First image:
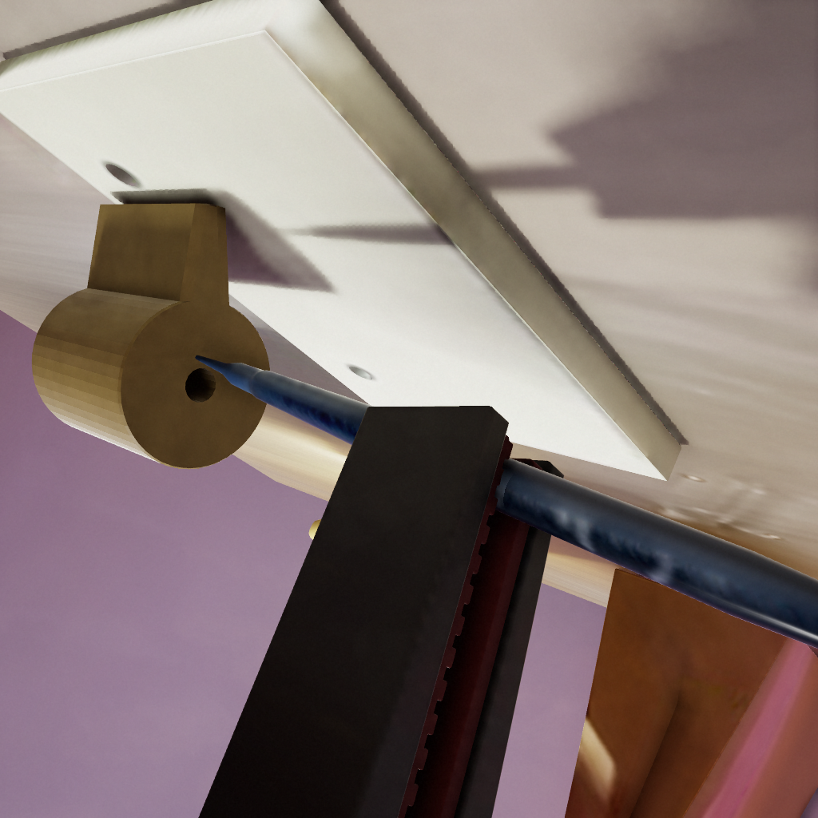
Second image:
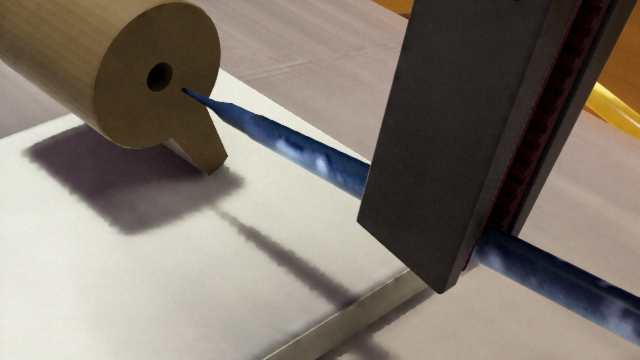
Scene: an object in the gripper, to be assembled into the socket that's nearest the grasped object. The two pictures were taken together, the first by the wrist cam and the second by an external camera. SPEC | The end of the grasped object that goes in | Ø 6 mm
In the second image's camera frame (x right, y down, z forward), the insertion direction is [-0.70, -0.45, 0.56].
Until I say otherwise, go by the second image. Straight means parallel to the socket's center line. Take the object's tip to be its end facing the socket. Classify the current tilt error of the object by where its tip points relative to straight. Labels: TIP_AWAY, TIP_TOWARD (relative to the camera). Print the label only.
TIP_AWAY
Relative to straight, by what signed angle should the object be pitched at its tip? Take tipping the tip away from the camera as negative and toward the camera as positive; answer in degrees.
+4°
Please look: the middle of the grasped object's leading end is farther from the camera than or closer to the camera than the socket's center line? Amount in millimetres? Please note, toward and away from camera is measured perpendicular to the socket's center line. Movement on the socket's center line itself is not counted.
6.8 mm farther
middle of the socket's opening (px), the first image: (200, 385)
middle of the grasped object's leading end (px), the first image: (197, 357)
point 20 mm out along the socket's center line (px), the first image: (253, 399)
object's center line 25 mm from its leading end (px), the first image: (259, 383)
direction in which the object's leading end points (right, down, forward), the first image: [-0.66, -0.24, 0.71]
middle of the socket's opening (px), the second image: (159, 77)
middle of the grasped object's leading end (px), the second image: (182, 89)
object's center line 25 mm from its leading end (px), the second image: (252, 124)
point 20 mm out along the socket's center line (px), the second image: (214, 112)
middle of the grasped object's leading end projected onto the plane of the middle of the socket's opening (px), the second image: (177, 86)
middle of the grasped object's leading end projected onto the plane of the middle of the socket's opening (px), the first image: (192, 356)
